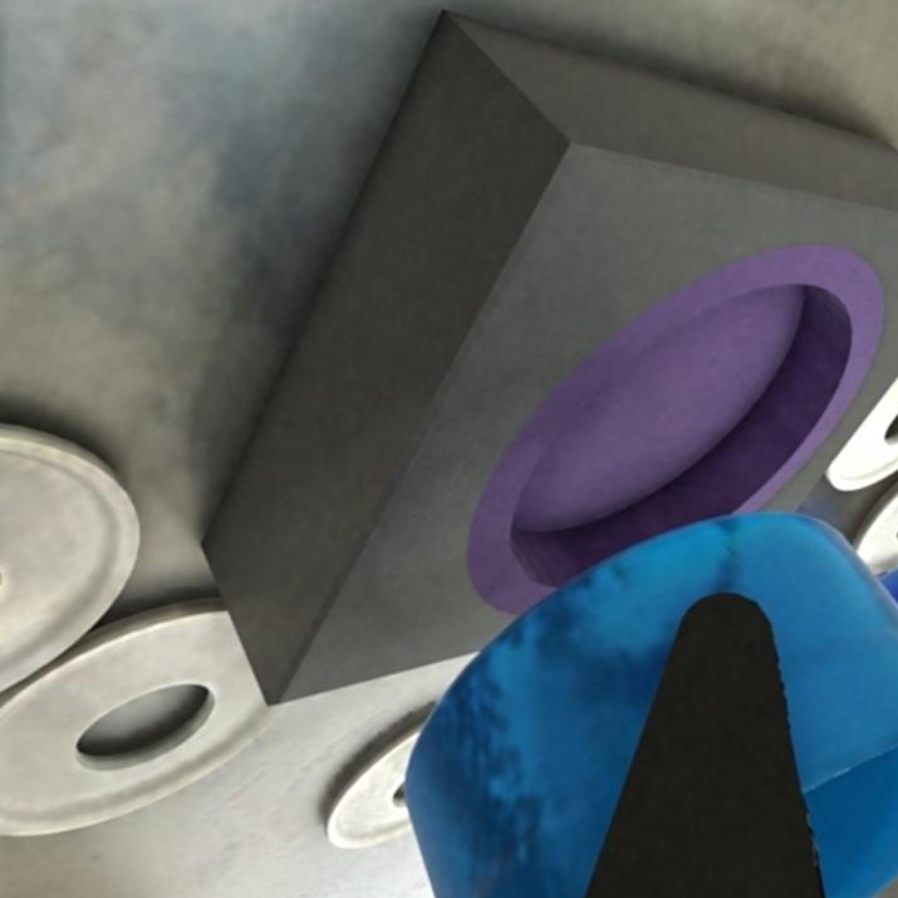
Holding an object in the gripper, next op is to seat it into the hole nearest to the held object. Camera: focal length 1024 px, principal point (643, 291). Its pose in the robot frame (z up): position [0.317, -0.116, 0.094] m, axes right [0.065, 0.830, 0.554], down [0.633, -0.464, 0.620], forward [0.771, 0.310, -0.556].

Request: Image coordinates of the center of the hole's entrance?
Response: (692, 446)
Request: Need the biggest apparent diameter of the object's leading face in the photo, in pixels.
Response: 493 px
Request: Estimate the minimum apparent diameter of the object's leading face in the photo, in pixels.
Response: 204 px
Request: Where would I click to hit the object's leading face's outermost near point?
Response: (547, 582)
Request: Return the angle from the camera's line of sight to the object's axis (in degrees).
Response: 67°
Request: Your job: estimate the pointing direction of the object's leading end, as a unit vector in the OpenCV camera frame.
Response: [-0.46, -0.61, 0.64]
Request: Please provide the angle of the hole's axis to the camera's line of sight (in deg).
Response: 65°
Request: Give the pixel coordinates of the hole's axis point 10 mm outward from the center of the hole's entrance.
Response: (733, 495)
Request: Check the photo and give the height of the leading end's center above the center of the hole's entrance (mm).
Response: 26 mm
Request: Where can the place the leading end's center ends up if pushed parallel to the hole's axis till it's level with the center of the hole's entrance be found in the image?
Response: (524, 501)
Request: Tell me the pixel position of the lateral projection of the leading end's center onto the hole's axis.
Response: (808, 586)
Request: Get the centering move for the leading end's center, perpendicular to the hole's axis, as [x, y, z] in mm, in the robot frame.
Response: [12.3, 26.5, 0.0]
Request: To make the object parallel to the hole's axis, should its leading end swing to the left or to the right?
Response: left
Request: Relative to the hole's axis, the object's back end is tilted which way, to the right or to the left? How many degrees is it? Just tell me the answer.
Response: left, 4°
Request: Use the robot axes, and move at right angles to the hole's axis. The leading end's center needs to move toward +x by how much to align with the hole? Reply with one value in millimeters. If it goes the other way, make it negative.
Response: 12
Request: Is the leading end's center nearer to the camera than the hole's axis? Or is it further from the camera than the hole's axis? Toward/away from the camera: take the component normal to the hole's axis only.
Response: nearer
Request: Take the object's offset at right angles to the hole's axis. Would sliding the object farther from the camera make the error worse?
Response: No
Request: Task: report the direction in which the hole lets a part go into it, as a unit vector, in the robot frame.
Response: [0.00, 0.00, -1.00]
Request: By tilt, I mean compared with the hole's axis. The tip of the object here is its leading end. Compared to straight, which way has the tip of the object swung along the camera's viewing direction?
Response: Away from the camera
